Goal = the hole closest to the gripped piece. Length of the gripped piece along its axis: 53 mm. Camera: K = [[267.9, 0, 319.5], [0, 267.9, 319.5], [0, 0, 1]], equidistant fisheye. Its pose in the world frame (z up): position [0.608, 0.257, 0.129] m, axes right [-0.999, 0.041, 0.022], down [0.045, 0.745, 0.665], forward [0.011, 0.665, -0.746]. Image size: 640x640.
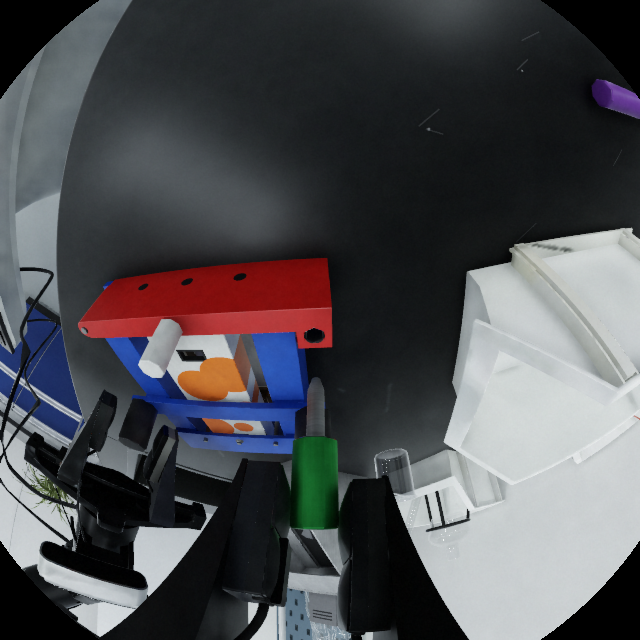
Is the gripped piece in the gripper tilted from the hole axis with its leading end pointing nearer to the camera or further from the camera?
Nearer
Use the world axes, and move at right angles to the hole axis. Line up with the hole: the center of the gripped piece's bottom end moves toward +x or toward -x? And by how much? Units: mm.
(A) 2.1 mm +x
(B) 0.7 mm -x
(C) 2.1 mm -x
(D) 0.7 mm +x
D
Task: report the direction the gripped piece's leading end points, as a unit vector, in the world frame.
[-0.03, -0.11, -0.99]
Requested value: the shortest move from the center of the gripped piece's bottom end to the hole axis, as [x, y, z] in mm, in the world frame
[0.7, 4.6, 0.0]
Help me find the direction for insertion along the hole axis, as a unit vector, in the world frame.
[0.00, 0.00, -1.00]
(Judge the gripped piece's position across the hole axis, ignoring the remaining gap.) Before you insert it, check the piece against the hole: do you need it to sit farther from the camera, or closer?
Farther
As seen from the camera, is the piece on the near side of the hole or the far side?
near
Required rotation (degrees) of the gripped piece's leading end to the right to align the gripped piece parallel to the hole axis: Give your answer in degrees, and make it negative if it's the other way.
-1
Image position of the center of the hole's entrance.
[314, 336]
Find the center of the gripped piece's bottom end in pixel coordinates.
[316, 378]
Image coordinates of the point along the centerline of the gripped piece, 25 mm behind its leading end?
[315, 444]
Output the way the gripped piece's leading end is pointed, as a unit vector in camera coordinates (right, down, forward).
[0.00, -0.74, 0.67]
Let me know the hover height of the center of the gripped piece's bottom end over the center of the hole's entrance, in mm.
26.6 mm
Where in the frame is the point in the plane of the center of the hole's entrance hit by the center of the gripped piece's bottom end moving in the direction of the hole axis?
[315, 328]
